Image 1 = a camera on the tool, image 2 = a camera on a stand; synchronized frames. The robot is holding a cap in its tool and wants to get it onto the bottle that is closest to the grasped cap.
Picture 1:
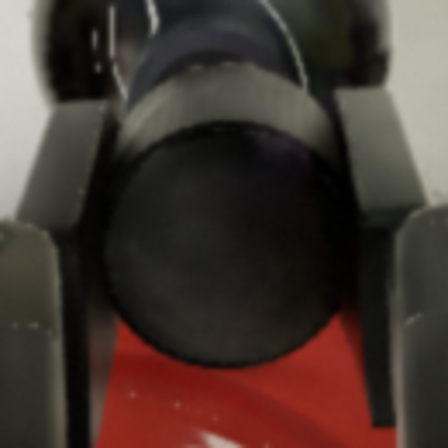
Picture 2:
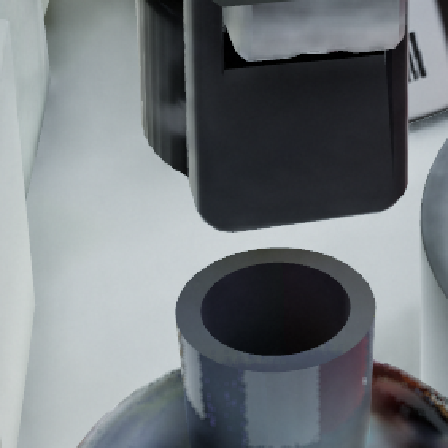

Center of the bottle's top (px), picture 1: (210, 109)
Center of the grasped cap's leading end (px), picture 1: (227, 177)
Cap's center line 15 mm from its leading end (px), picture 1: (229, 227)
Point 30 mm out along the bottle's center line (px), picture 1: (209, 193)
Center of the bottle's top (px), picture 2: (275, 308)
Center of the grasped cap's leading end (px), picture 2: (267, 118)
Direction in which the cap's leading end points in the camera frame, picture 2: [-0.03, 0.79, 0.61]
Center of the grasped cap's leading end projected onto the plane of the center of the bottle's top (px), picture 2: (274, 296)
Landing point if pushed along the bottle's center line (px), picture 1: (225, 111)
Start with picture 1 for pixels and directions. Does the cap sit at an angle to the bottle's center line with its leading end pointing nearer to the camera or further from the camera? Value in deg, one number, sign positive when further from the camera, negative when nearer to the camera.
1
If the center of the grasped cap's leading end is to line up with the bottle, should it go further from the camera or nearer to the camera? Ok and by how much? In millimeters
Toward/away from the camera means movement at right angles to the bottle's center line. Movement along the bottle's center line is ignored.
0 mm
